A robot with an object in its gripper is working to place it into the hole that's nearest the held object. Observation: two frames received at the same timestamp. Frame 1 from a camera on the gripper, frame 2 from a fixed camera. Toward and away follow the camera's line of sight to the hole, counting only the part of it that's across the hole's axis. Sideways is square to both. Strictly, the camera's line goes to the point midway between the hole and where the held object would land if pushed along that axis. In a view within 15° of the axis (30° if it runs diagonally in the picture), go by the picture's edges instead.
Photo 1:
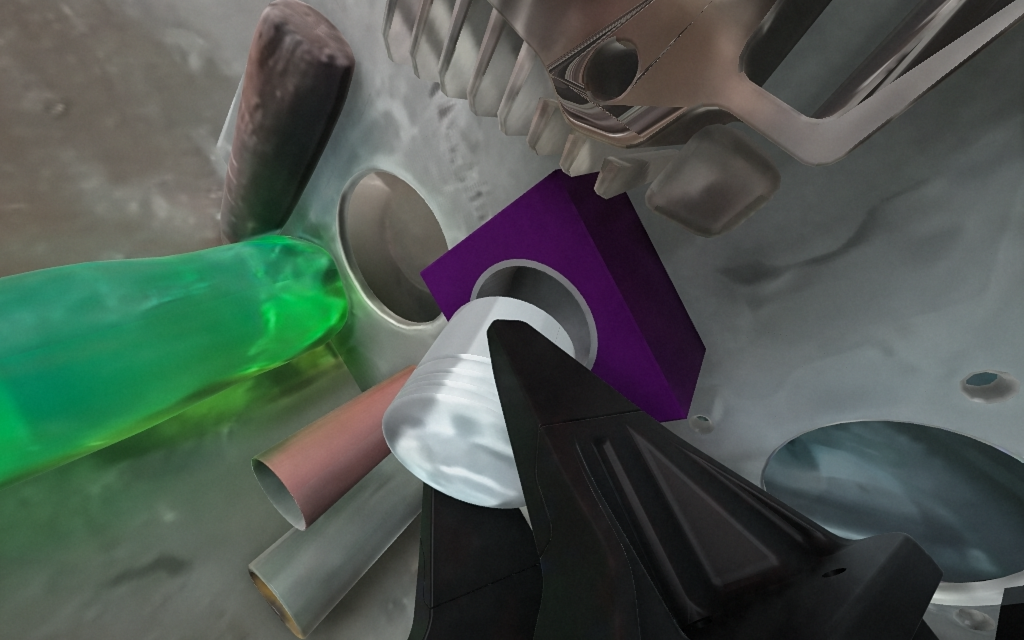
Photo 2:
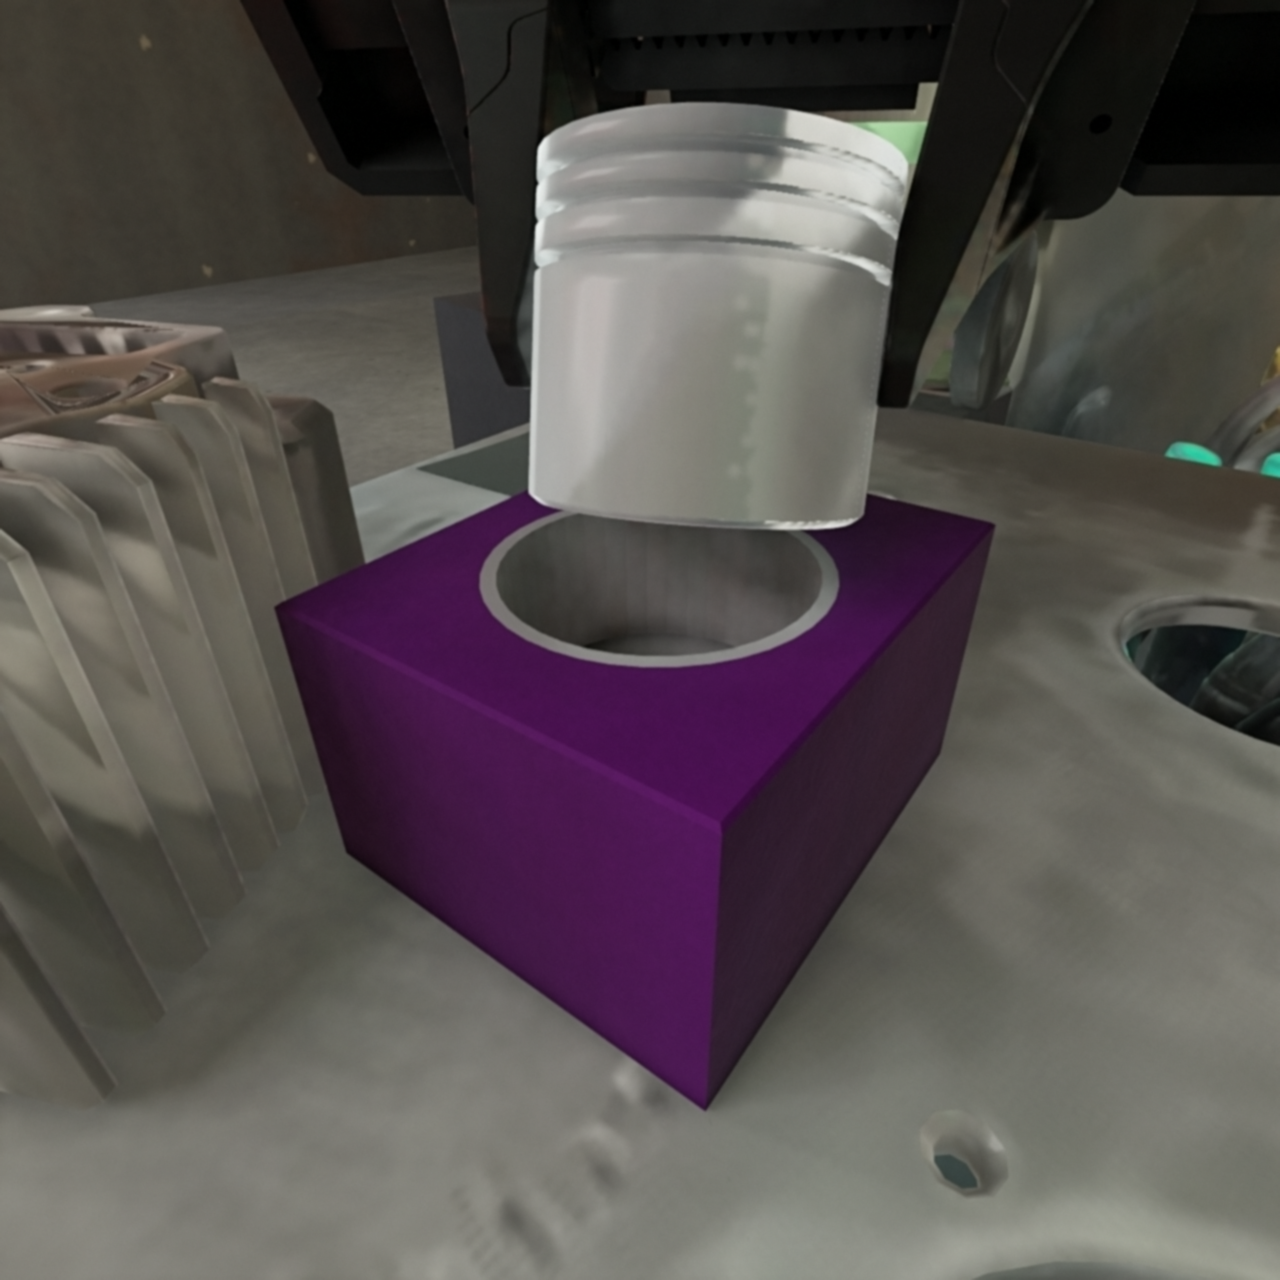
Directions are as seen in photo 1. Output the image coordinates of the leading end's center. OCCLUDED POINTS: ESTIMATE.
(509, 351)
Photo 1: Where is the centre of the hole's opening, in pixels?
(527, 330)
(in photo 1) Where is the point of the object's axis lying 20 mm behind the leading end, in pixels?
(490, 395)
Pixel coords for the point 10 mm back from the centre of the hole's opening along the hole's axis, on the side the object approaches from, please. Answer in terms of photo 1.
(512, 342)
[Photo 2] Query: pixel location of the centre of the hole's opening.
(658, 566)
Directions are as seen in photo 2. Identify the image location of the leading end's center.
(693, 507)
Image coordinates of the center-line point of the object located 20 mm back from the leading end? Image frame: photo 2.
(705, 353)
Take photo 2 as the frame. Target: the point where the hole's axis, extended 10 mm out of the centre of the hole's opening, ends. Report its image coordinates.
(658, 501)
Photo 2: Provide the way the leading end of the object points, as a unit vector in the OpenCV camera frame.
[-0.06, 0.97, 0.25]
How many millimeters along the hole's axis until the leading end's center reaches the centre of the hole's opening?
9.0 mm
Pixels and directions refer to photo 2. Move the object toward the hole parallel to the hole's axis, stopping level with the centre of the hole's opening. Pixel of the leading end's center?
(692, 566)
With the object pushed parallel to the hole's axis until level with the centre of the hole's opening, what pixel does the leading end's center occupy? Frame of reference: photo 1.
(523, 340)
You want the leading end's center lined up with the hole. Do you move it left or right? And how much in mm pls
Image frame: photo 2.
4.8 mm left
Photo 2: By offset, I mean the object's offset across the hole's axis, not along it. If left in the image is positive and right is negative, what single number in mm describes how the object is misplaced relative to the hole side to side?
-4.8 mm
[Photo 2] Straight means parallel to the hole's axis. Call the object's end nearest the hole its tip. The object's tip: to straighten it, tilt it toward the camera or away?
Away, by 18°.
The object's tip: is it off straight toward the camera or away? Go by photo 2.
Toward, by 18°.
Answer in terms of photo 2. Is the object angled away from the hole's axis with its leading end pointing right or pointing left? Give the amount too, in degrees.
3 deg left
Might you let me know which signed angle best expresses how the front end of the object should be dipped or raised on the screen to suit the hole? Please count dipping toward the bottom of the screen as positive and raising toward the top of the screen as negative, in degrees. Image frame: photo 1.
+18°
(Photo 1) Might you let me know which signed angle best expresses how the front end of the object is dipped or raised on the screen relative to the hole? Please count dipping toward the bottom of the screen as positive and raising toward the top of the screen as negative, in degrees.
-18°
